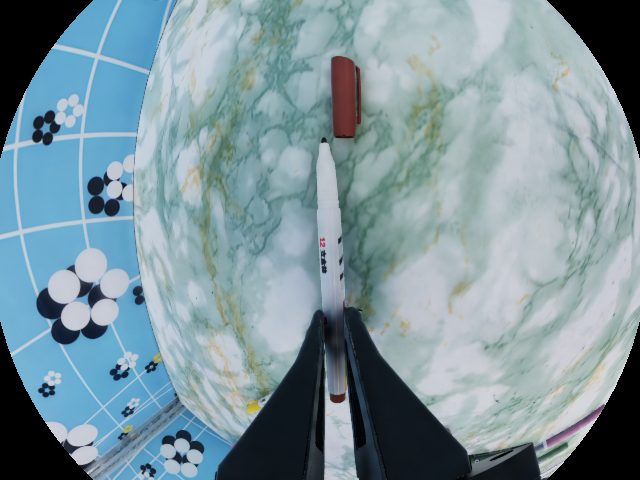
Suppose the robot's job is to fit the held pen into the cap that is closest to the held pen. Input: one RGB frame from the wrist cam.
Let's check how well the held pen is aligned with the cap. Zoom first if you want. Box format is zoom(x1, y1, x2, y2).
zoom(270, 90, 380, 200)
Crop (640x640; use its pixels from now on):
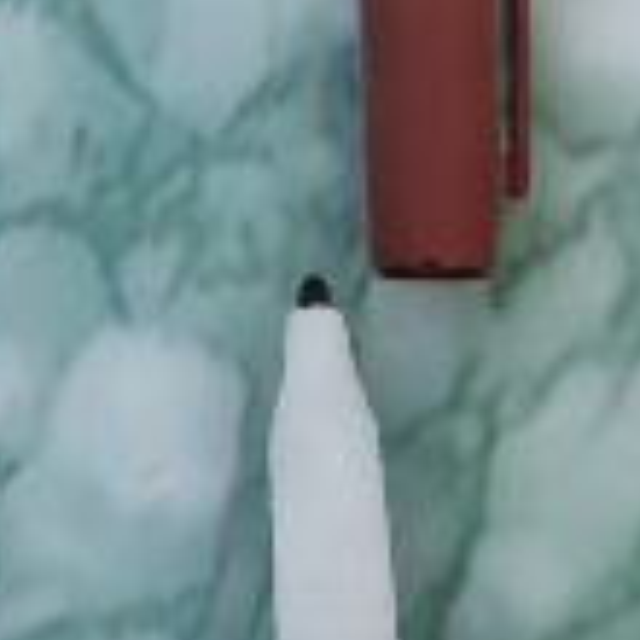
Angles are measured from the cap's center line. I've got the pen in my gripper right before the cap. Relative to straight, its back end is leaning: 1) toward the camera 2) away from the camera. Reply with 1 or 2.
1
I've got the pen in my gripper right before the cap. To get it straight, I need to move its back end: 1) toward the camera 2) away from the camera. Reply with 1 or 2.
2
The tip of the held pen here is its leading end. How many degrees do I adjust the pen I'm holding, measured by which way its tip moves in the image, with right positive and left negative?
4°
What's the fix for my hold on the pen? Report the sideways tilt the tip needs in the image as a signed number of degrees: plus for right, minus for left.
4°
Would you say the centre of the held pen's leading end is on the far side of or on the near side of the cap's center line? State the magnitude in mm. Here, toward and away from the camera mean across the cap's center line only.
Unclear from this view: probably between 12.0 mm to the near side and 2.0 mm to the far side. I'd look again from closer, or from another side.
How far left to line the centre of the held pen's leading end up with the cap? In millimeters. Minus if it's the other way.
-9.6
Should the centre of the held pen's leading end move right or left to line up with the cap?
Right
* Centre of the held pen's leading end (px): (312, 275)
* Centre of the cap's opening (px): (433, 273)
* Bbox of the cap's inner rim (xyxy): [376, 264, 490, 281]
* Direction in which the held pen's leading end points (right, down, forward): [-0.06, -1.00, -0.06]
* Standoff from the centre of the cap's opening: 1.1 mm
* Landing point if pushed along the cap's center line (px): (312, 261)
